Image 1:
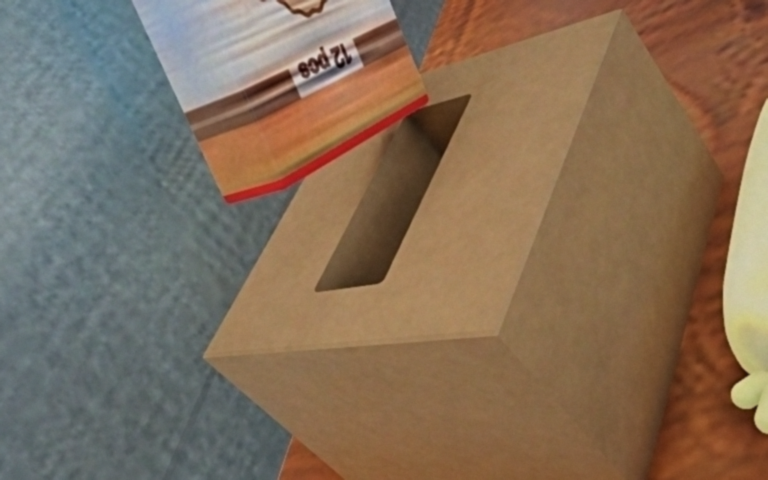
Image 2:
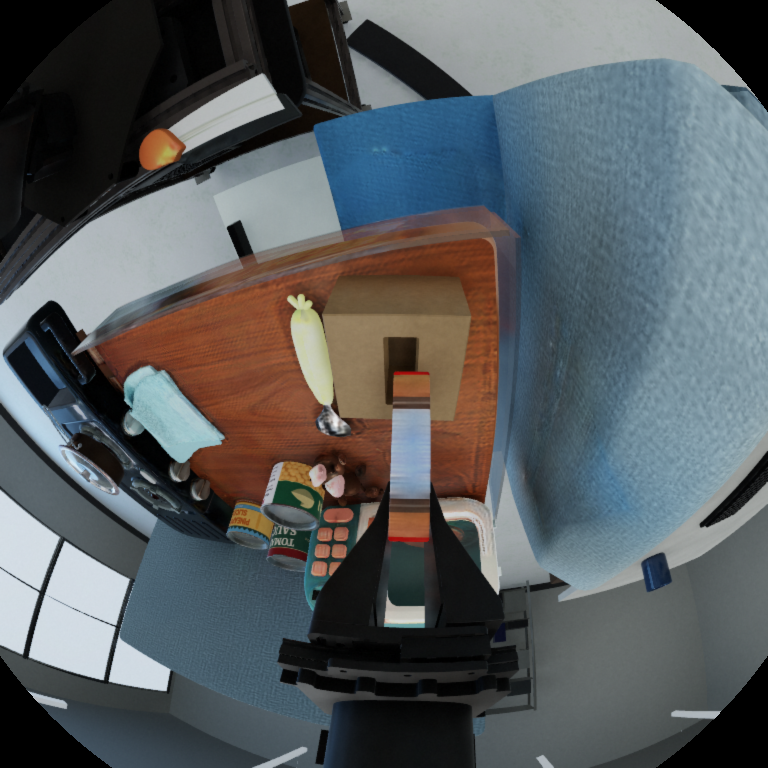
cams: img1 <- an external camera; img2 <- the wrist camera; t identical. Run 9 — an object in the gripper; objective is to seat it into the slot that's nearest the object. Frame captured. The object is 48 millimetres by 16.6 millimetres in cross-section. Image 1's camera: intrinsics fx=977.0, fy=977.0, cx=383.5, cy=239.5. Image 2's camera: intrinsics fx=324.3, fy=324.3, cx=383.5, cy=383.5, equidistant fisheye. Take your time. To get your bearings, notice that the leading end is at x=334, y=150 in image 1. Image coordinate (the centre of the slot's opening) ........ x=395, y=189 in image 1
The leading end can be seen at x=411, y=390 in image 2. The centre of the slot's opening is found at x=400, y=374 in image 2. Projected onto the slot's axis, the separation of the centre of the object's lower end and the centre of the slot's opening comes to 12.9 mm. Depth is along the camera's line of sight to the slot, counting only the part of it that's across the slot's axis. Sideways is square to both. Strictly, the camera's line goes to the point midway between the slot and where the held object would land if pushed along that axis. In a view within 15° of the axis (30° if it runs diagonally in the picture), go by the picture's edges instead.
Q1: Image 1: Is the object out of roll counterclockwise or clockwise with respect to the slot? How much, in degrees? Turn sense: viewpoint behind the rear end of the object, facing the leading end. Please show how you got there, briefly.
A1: Across its leading end, its midline runs from x=305, y=159 to x=365, y=141
Matched to the slot, that would run from x=306, y=159 to x=365, y=142
So it's rolled about 1° counterclockwise
Answer: counterclockwise, 1 deg
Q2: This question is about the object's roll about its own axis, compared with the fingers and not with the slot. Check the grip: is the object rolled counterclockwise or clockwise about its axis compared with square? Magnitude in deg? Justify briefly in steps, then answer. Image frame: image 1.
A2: Across its leading end, its midline runs from x=305, y=159 to x=365, y=141
Square in the fingers, that would run from x=306, y=159 to x=365, y=142
So it's rolled about 1° counterclockwise
Answer: counterclockwise, 1 deg
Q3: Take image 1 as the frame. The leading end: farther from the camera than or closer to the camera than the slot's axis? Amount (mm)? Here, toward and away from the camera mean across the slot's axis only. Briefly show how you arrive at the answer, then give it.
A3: Image 1: leading end at x=334, y=150, slot at x=395, y=189
Image 2: leading end at x=411, y=390, slot at x=400, y=374
Let g be the gap along the axis, d the offset away from image 1's camera, and s the offset to the right in image 1
s ≈ -4.0 mm
In image 1 it looks 13.4 mm out along the axis: 0.88 g + 0.47 d + 0.01 s = 13.4
In image 2 it looks 5.9 mm across the axis (right is positive): 0.78 d - 0.63 s = 5.9
Solving: g = 13.0 mm, d = 4.3 mm
Answer: farther, 4.3 mm
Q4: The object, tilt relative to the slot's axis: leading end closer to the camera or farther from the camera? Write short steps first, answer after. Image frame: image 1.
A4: If it were straight, the object would be seen about 66° from end-on
It's seen about 83° from end-on
Its rear end leans 83 - 66 = 17° farther from the camera, so its leading end points closer to the camera
Answer: closer
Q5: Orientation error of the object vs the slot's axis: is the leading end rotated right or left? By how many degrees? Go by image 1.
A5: left, 18 deg
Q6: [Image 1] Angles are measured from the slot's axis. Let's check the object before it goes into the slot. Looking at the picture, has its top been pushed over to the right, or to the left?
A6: Right
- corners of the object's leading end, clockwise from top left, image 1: x=224, y=207, x=374, y=119, x=432, y=101, x=284, y=190
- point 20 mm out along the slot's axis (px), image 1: x=333, y=118
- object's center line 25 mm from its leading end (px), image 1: x=282, y=29
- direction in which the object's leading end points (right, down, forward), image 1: [0.38, 0.90, 0.23]
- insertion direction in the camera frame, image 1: [0.58, 0.64, 0.50]
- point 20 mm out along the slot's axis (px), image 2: x=399, y=399
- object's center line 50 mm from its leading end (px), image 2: x=410, y=486
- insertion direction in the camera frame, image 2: [0.06, -0.68, 0.73]
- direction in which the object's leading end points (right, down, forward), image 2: [0.04, -0.92, 0.38]
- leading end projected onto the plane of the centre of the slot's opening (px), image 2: x=411, y=374
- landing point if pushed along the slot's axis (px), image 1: x=373, y=194
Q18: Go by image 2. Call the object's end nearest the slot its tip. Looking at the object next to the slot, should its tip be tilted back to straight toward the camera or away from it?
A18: Its tip should be tilted back away from the camera.
